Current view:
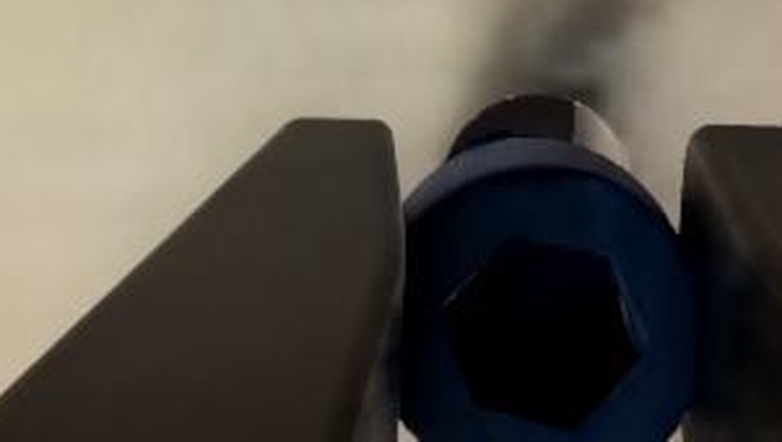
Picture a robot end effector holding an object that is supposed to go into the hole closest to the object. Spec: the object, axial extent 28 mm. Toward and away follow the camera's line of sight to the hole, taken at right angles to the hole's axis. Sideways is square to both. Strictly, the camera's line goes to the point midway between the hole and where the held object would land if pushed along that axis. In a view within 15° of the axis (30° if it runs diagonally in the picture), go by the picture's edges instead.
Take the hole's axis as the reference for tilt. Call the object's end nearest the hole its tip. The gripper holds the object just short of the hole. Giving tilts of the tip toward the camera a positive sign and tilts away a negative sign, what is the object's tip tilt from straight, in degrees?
-9°
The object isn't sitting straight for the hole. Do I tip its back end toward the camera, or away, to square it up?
Away
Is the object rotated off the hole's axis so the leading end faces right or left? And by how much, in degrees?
2 degrees right
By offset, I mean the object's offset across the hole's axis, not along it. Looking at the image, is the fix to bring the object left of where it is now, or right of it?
The fix is to bring it right.
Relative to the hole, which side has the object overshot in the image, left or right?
Left
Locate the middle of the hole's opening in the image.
[535, 186]
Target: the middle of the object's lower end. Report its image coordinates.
[508, 213]
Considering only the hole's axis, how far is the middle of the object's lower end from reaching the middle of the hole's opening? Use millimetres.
1.6 mm
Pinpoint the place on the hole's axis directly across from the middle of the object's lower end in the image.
[541, 194]
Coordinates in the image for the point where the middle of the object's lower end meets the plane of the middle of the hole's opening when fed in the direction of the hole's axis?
[503, 204]
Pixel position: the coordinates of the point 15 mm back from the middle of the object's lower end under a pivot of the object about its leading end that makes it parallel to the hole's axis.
[563, 307]
